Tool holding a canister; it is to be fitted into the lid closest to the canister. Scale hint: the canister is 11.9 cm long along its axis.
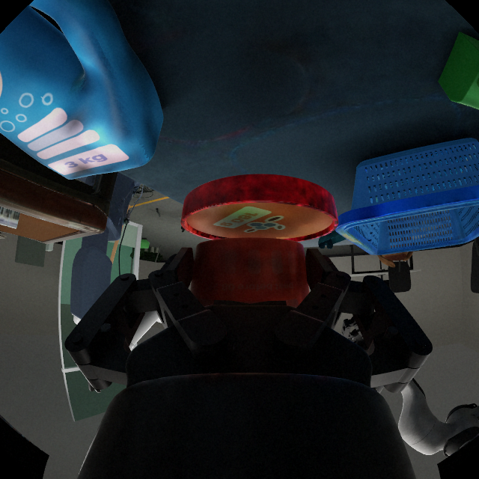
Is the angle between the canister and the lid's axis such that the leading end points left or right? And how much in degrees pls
1 degree left
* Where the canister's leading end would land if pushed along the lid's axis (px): (250, 233)
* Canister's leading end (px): (249, 246)

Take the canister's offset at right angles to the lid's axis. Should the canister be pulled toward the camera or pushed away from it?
pulled

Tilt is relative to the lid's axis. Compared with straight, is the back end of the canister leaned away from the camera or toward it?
Away from the camera
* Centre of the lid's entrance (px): (259, 230)
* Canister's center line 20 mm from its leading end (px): (249, 272)
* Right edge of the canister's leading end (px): (302, 246)
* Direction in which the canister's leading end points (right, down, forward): [0.01, -0.98, 0.17]
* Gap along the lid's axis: 10.7 mm
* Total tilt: 2 degrees
